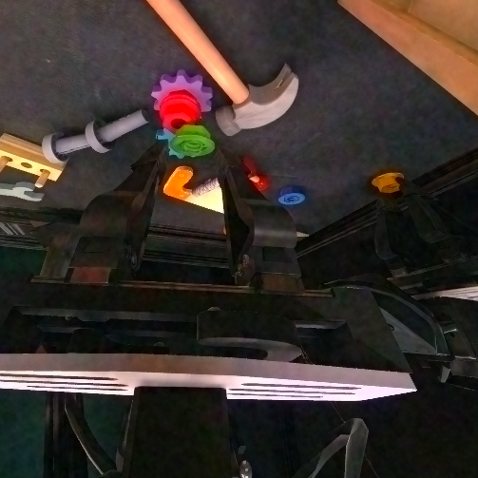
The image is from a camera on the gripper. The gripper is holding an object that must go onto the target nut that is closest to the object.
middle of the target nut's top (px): [178, 124]
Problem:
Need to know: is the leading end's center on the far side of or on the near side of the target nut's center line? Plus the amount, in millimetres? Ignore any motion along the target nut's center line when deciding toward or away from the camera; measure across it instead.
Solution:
far side, 4.0 mm
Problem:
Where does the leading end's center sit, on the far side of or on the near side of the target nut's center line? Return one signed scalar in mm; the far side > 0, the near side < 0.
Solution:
4.0
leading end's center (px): [193, 132]
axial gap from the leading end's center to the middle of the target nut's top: 4.1 mm
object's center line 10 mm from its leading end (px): [192, 144]
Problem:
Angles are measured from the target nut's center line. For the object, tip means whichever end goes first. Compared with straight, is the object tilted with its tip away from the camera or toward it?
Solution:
It's tilted with its tip toward the camera.
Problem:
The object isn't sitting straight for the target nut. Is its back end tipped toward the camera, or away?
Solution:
Away
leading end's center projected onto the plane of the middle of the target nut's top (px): [193, 129]
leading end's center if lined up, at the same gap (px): [178, 128]
